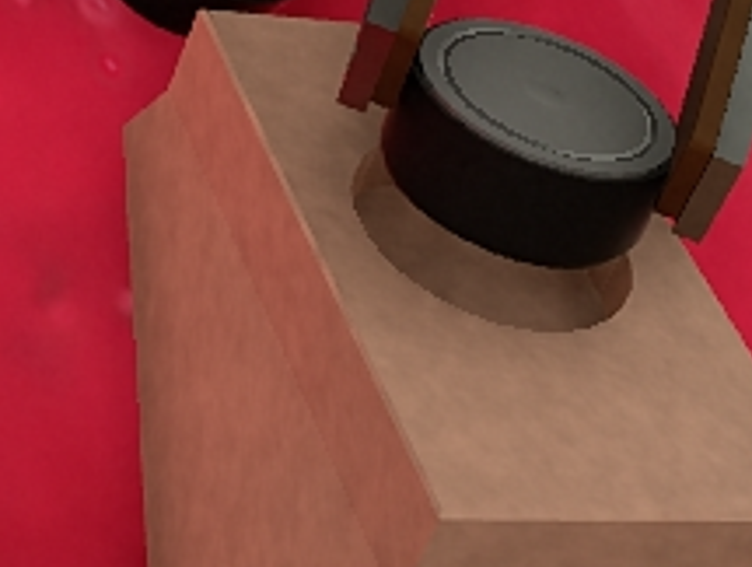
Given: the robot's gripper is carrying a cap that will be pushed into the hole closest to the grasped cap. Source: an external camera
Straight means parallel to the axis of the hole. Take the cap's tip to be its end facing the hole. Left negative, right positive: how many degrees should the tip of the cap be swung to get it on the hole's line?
-2°
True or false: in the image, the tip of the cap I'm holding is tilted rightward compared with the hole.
True
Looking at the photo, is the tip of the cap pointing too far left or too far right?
It's pointing too far right.
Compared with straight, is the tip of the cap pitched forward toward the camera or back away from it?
The tip is pitched forward toward the camera.
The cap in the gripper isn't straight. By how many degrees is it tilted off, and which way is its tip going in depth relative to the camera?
4°, tip toward the camera
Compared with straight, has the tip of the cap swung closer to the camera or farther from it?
closer
